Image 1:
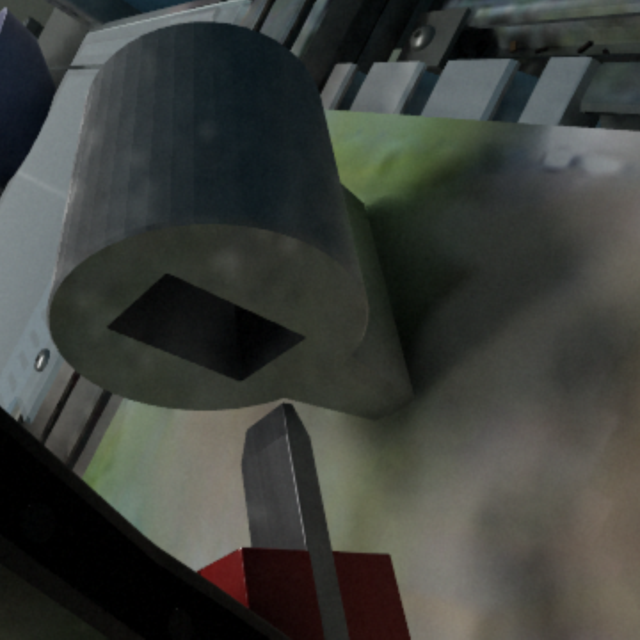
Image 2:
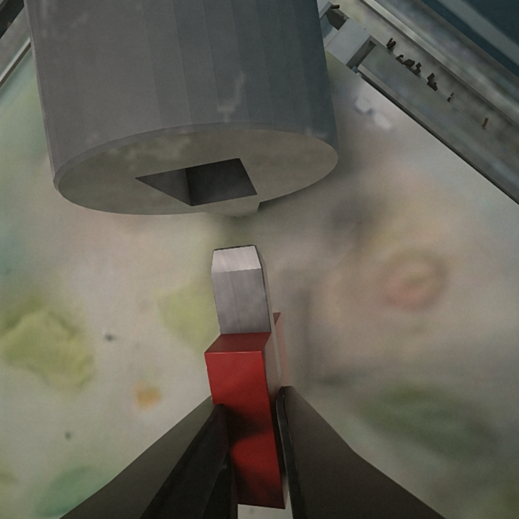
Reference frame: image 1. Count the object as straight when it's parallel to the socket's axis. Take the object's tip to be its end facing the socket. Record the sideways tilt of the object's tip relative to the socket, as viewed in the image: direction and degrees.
Left, 4.1°
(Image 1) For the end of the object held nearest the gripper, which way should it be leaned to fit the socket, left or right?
left
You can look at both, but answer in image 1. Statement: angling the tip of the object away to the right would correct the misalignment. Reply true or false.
true
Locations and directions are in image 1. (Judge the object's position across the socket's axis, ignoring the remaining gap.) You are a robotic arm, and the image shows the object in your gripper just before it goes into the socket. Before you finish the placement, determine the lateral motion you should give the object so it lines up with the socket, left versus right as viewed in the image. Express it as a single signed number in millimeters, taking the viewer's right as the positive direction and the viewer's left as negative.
-8 mm
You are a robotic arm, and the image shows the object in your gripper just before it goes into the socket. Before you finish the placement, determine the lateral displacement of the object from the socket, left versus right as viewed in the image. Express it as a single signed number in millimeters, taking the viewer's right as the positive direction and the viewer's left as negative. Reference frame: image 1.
+8 mm
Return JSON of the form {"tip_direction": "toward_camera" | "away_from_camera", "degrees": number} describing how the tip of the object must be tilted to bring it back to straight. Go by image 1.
{"tip_direction": "away_from_camera", "degrees": 5.5}
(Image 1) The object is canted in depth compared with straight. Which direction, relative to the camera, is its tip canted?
Toward the camera
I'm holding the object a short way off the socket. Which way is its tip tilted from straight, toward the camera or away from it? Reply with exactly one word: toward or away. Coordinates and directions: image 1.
toward
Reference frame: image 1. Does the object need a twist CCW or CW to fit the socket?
It needs a 9.2° twist CW.
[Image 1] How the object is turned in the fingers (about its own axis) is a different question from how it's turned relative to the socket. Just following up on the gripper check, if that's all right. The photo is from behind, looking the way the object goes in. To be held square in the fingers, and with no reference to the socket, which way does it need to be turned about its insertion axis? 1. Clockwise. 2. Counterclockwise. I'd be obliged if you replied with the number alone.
1
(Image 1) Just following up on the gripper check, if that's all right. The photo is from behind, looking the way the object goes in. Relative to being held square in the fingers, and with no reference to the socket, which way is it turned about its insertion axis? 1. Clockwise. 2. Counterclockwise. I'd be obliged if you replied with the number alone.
2
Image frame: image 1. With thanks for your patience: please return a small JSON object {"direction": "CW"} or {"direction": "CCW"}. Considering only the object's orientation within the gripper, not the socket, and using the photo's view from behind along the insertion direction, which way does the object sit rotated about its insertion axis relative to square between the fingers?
{"direction": "CCW"}
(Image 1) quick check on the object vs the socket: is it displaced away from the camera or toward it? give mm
away from the camera, 5 mm
